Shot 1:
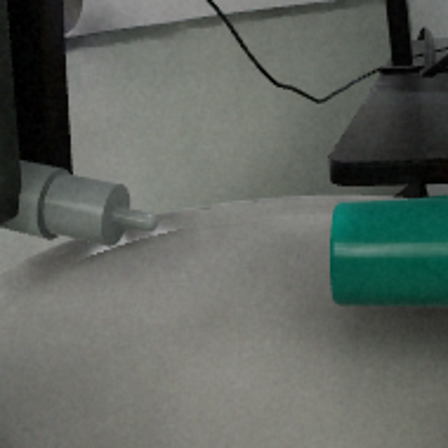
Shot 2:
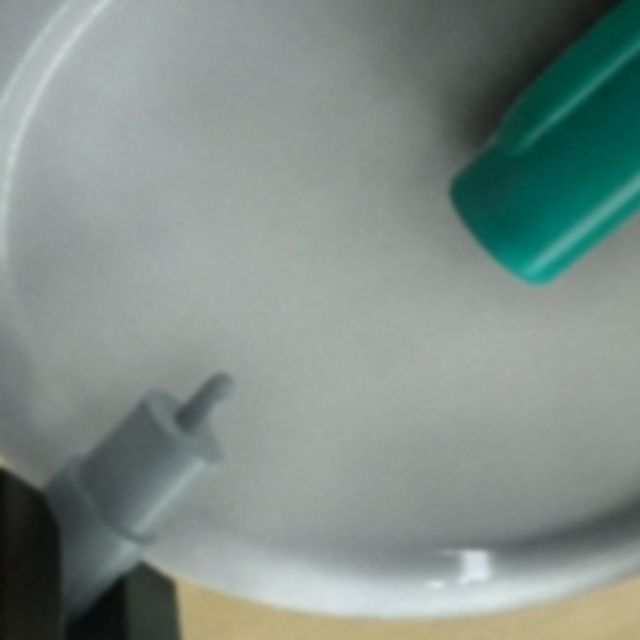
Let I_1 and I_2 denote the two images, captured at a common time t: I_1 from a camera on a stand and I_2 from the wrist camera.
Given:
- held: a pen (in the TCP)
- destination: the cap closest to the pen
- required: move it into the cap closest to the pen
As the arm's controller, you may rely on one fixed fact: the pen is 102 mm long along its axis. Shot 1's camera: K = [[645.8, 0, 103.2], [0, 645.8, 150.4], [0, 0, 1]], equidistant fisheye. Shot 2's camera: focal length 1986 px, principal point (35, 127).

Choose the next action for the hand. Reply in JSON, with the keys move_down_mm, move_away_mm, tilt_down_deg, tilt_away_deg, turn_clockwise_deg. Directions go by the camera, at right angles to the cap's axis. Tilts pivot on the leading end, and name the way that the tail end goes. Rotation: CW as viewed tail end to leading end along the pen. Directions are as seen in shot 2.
{"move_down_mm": 5.8, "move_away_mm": 4.9, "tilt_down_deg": -5, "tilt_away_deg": 10, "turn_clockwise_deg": 0}
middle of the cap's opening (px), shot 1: (337, 253)
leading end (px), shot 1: (157, 224)
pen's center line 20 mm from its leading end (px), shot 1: (40, 199)
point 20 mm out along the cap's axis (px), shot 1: (183, 253)
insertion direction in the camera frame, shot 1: [0.88, -0.05, -0.47]
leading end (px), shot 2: (232, 376)
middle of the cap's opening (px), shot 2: (498, 230)
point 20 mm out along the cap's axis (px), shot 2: (341, 367)
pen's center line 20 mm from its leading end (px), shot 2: (91, 524)
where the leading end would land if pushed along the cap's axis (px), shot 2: (437, 192)
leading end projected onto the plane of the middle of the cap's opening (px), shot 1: (344, 221)
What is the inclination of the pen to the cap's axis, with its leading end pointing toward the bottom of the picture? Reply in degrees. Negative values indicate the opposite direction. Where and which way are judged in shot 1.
+11
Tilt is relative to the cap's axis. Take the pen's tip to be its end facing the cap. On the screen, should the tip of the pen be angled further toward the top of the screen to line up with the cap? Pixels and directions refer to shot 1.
Yes
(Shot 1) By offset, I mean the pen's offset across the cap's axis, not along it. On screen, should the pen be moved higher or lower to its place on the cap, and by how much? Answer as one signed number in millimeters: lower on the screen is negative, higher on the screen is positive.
-4.0 mm
